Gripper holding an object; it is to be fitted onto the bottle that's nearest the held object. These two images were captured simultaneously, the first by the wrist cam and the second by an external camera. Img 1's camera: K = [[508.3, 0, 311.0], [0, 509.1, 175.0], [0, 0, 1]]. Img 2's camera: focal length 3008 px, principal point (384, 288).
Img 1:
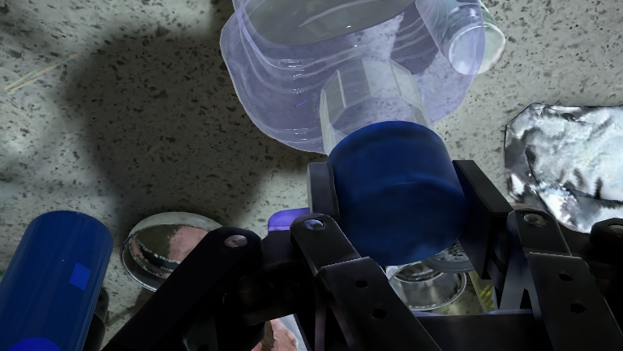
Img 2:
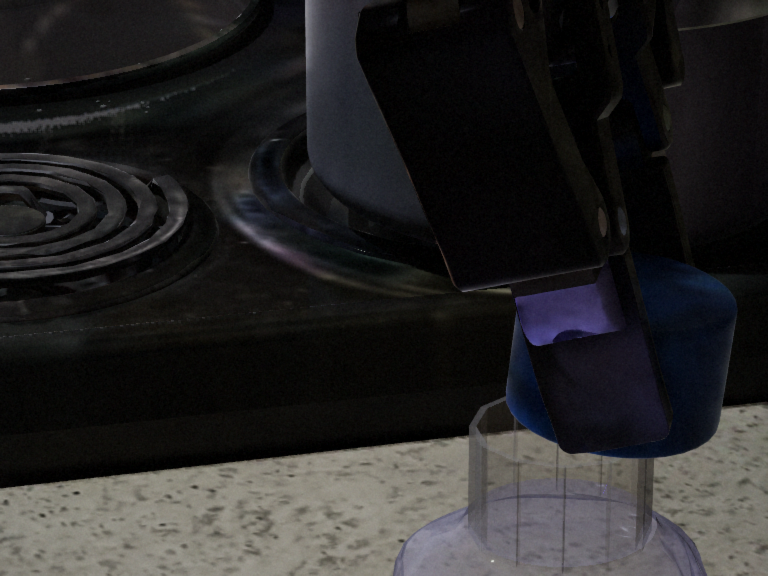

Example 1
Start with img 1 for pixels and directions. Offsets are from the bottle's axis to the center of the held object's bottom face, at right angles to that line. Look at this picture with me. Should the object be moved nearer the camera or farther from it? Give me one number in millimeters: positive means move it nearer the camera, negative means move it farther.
+10 mm
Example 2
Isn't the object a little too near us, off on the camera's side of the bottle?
No
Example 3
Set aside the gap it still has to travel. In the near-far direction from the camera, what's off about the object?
It's too far from the camera.
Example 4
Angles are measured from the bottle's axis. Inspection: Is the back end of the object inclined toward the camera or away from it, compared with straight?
The back end is inclined 6° away from the camera.
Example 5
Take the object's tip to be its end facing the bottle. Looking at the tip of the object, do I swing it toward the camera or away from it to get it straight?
Away
